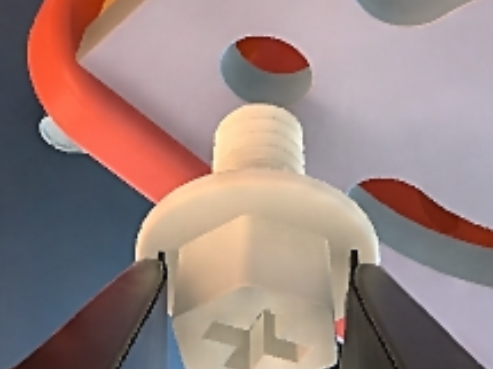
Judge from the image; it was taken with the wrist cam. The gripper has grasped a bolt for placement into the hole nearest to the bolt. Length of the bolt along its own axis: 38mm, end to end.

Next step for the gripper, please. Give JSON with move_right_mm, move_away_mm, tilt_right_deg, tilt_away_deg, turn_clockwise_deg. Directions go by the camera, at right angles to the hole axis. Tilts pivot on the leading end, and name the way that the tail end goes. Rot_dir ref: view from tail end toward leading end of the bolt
{"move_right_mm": -1.8, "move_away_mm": -6.9, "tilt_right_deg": -10, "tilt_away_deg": 5, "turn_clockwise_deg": 0}

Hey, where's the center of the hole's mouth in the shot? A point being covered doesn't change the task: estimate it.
(265, 73)

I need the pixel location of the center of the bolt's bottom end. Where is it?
(261, 127)

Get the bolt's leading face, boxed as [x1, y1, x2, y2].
[222, 98, 300, 156]

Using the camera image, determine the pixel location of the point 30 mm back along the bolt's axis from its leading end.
(260, 283)

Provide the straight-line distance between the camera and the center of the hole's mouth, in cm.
12.4 cm

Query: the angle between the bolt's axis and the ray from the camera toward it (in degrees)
42°

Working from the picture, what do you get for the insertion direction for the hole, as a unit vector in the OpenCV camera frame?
[0.20, -0.57, 0.80]

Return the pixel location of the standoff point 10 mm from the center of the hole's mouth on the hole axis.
(253, 115)

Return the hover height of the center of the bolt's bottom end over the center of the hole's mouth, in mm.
5.5 mm

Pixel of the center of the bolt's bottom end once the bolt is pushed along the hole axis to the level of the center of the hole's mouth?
(267, 105)
